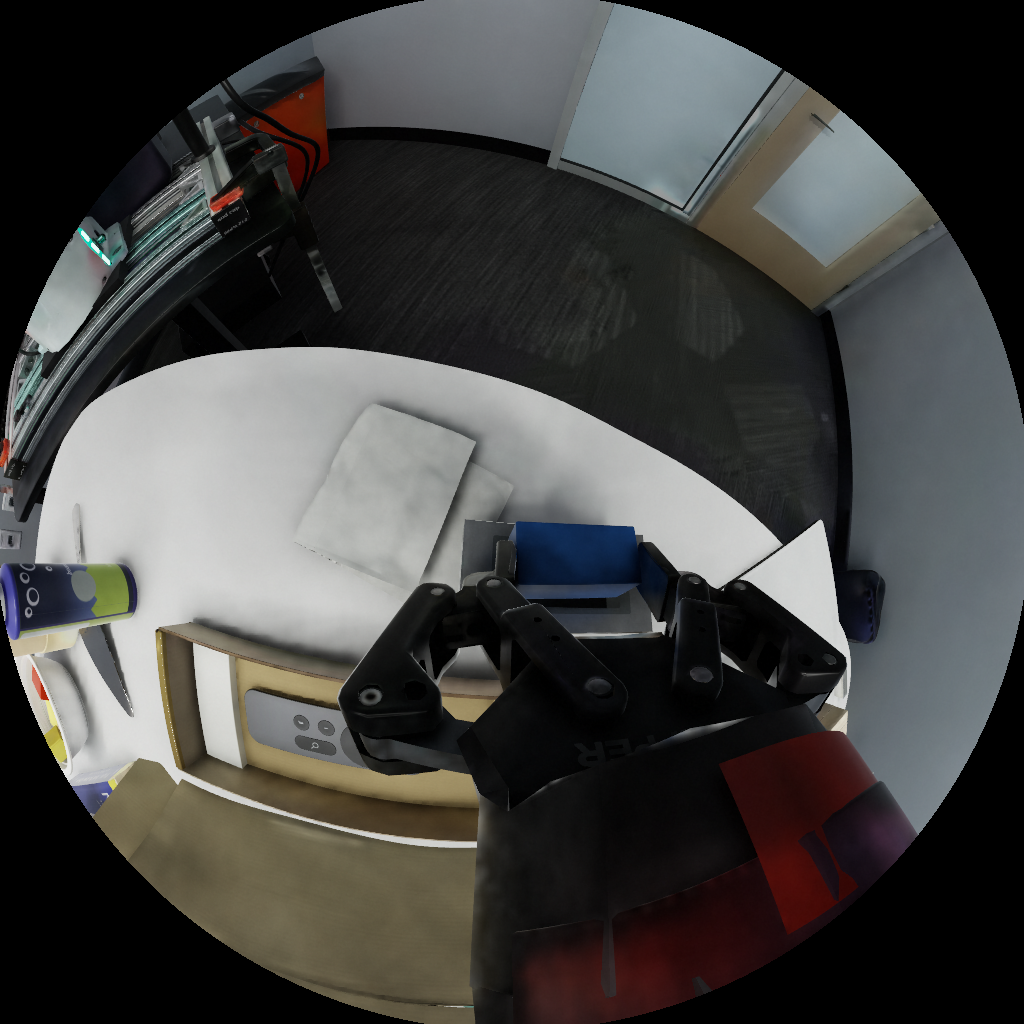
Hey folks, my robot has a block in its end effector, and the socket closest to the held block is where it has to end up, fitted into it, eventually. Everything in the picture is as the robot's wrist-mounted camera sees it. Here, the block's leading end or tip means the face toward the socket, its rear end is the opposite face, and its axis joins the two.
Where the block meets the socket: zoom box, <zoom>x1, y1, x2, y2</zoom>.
<zoom>440, 470, 650, 680</zoom>
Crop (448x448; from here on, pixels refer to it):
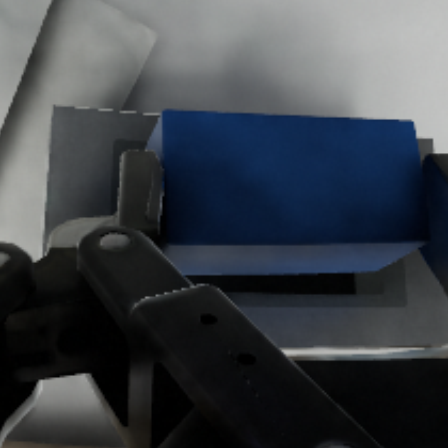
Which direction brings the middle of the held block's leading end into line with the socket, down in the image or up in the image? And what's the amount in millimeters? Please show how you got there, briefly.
Leading end at (261, 217), socket at (264, 226)
Gap along the axis ≈ 2.8 mm
Pushed straight in, it lands at (257, 220)
Its miss has a component of 6.3 px up in the image
Scale that way ≈ 3.92 px/mm
Offset = 6.3 / 3.92 = 1.6 mm
=> down, 1.6 mm
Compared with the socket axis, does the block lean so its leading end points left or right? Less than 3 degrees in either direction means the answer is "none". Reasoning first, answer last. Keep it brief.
Leading end at (261, 217)
20 mm back along its center line: (289, 190)
If it were straight, that would be at (289, 191)
The difference has a component of 0.0 px left
At about 4.29 px/mm, that's 0.0 / 4.29 = 0.0 mm
Its rear end leans asin(0.0 / 20) = 0° that way
=> none
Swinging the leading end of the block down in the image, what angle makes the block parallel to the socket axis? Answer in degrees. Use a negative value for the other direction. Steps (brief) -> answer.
Leading end at (261, 217)
20 mm back along its center line: (289, 190)
If it were straight, that would be at (289, 191)
The difference has a component of 0.5 px up in the image
At about 4.36 px/mm, that's 0.5 / 4.36 = 0.1 mm
Its rear end leans asin(0.1 / 20) = 0° that way
=> 0
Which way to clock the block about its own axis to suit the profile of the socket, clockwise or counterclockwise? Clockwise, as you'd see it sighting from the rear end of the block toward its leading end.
clockwise
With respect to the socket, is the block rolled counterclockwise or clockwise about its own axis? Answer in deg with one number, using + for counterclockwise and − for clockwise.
3
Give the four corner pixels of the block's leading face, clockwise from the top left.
(139, 157), (363, 163), (377, 272), (142, 275)
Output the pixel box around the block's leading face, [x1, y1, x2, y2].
[139, 157, 377, 275]
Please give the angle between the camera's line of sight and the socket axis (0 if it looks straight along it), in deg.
24 degrees
